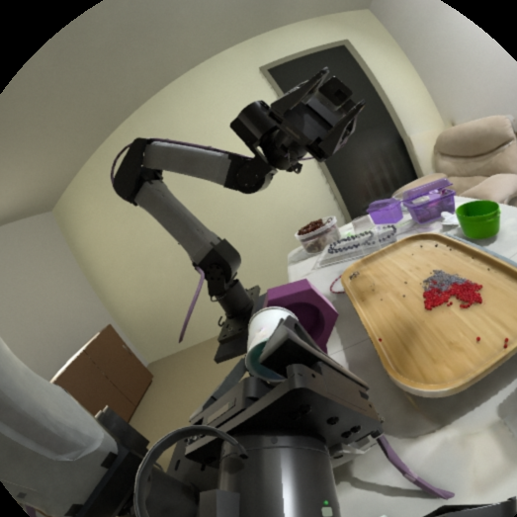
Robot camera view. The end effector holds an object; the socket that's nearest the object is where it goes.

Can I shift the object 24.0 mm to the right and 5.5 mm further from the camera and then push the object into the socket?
Not yet. Tilt the object's tail end 5 degrees nearer to the camera, pivoting on its leading end. Then make that move, and guide it straight in.
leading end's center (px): (273, 328)
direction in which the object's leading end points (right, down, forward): [-0.03, -0.44, 0.90]
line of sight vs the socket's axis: 32 degrees
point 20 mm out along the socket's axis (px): (302, 337)
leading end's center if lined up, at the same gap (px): (299, 328)
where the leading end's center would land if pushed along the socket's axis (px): (273, 326)
